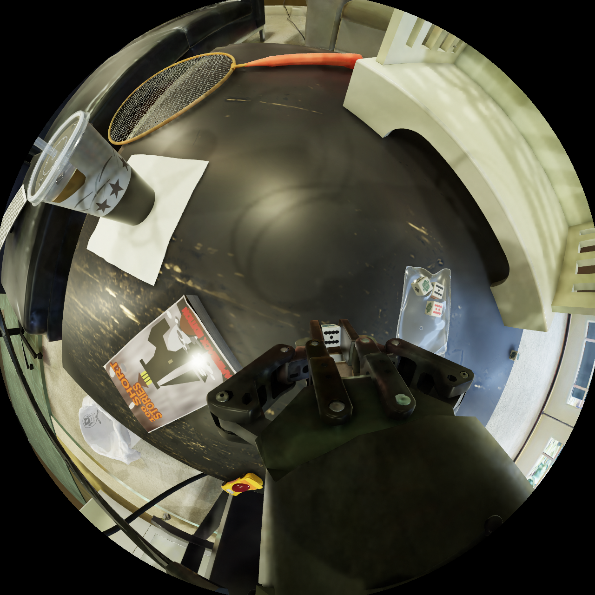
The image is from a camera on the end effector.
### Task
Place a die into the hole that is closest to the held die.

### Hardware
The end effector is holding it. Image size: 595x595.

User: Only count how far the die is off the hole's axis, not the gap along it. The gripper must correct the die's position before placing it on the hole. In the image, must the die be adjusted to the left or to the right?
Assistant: To the right
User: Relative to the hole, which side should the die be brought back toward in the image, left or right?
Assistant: Right
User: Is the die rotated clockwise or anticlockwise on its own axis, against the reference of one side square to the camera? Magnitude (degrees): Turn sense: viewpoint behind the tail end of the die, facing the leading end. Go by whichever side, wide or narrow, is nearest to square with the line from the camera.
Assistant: 17° anticlockwise
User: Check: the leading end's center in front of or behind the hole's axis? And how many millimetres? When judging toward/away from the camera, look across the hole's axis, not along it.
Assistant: Can't tell exactly from this view: somewhere between 6.0 mm in front and 6.0 mm behind. I'd look again from closer, or from another side.
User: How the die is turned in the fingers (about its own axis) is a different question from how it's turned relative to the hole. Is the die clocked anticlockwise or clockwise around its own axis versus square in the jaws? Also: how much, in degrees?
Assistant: 8° anticlockwise
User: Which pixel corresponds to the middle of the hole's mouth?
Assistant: (333,358)
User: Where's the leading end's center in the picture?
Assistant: (328,345)
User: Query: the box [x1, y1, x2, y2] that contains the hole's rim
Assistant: [321, 354, 347, 362]
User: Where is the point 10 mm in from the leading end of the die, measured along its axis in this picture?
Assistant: (328,332)
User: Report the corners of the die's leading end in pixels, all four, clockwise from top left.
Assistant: (316,343), (334,342), (341,346), (321,348)
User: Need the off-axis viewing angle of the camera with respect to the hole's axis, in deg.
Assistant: 73
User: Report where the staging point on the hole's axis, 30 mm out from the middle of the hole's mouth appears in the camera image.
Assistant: (334,320)
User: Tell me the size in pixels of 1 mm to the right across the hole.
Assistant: 1.3
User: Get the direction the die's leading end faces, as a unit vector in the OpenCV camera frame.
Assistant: [0.03, 1.00, 0.01]
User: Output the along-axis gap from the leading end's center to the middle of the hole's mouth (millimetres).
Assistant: 9.9
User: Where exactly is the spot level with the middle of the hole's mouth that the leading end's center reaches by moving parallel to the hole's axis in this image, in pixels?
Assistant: (328,356)
